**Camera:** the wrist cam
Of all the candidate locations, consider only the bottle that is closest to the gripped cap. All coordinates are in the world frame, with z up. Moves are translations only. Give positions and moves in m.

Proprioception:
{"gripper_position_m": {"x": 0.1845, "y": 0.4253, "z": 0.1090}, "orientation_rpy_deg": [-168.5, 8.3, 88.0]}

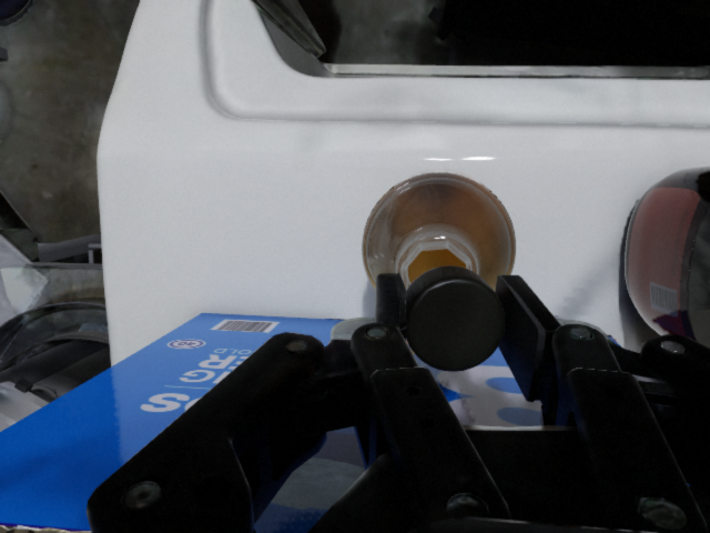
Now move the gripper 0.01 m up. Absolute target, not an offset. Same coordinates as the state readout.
{"x": 0.1845, "y": 0.4253, "z": 0.1190}
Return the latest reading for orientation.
[-168.5, 8.3, 88.0]
